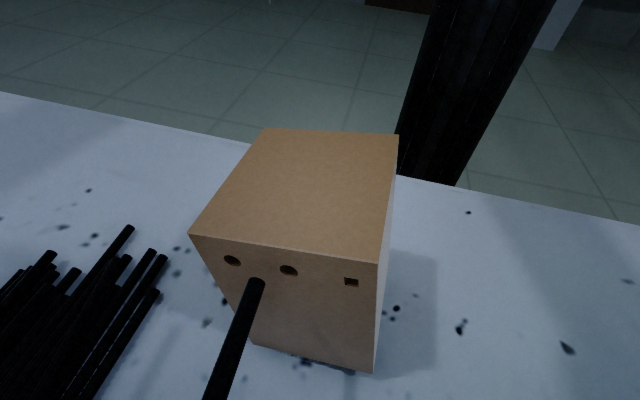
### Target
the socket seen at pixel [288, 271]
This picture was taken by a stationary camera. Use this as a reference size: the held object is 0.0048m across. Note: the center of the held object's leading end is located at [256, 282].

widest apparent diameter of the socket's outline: 19 px
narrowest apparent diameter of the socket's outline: 10 px
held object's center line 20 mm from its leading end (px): [229, 358]
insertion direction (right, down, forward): [0.26, -0.68, 0.69]
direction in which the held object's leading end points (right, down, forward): [0.15, -0.63, 0.77]
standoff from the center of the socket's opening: 6.3 mm
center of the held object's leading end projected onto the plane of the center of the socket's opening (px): [265, 263]

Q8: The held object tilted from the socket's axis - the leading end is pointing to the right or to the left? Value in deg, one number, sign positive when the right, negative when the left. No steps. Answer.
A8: -4.8

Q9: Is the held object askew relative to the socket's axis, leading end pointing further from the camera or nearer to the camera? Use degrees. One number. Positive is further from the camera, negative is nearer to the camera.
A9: 7.0

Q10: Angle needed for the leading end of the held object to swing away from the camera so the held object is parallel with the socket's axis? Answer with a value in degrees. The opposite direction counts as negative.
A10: -7.0
